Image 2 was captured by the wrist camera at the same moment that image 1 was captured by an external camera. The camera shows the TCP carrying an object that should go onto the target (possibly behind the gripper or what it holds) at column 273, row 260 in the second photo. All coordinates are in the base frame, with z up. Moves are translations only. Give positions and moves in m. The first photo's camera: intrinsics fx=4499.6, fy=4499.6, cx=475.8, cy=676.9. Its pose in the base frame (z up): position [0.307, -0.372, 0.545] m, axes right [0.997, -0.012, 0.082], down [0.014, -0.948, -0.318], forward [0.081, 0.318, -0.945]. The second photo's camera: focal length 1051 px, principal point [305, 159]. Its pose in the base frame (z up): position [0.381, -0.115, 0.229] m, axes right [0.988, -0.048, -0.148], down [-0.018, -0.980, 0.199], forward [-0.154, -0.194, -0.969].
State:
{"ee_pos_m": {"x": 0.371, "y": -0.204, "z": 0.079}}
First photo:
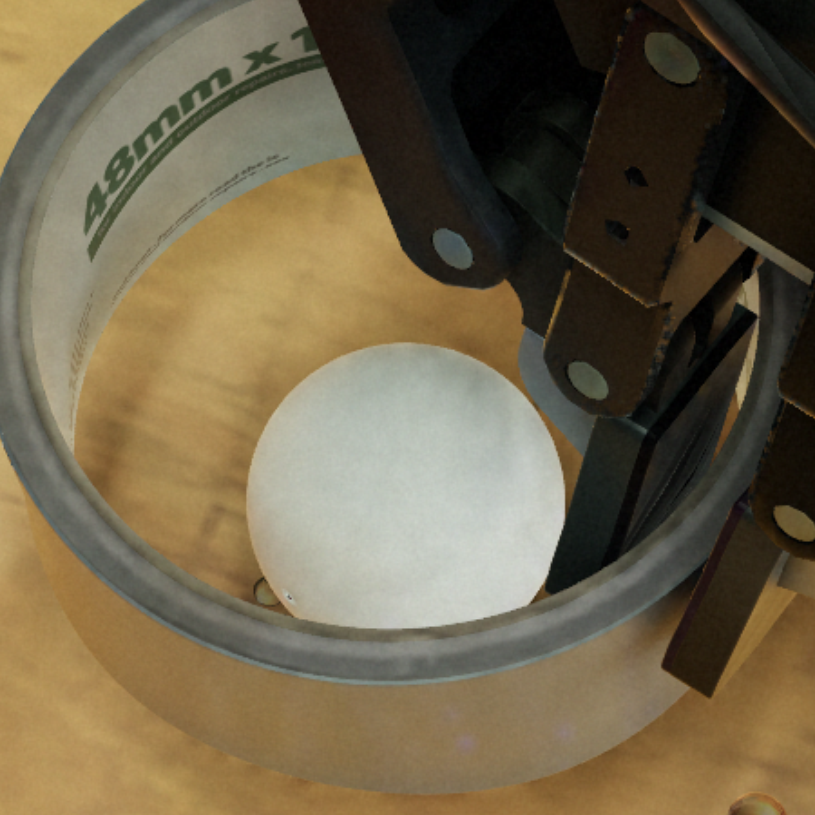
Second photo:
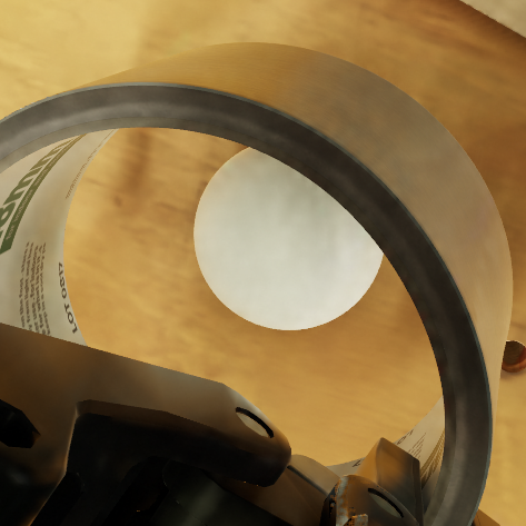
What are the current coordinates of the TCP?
{"x": 0.371, "y": -0.204, "z": 0.079}
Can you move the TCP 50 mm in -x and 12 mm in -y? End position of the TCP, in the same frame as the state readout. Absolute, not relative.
{"x": 0.321, "y": -0.216, "z": 0.079}
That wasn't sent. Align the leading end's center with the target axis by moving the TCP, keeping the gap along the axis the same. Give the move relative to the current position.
{"x": 0.001, "y": 0.001, "z": 0.000}
